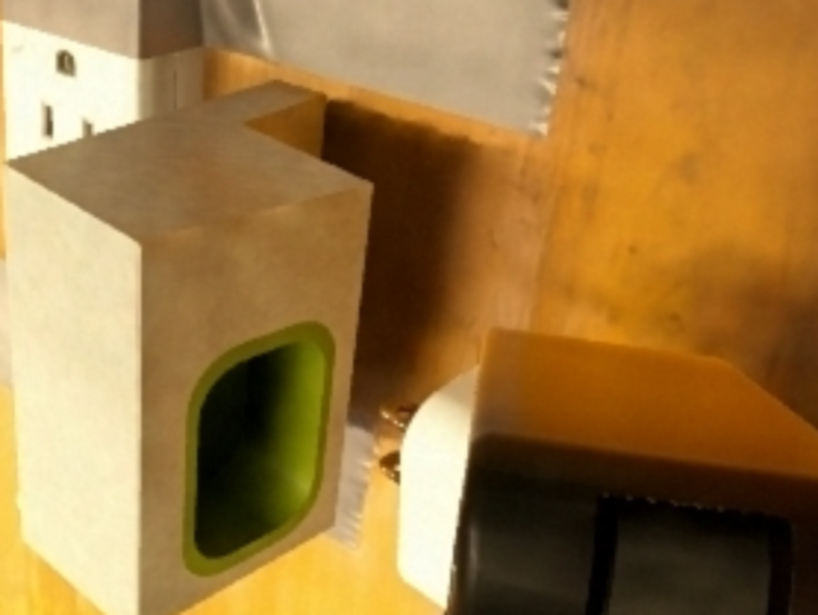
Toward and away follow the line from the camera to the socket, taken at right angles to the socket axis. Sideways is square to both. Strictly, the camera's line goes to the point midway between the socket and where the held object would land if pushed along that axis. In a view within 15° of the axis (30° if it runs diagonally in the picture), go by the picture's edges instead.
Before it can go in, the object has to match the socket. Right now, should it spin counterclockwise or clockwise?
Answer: clockwise

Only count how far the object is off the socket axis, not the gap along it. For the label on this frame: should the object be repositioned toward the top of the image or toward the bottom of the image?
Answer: Bottom

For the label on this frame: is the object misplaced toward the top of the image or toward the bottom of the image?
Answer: Top

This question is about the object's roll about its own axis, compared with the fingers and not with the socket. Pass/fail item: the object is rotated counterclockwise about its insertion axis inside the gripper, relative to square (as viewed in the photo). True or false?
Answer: True

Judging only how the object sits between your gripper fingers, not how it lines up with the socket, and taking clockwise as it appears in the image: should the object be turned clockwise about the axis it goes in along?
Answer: Yes

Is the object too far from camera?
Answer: No

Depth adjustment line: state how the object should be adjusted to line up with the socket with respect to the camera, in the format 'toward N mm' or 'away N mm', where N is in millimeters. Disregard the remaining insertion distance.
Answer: away 9.8 mm

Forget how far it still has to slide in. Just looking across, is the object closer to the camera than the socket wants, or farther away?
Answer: closer
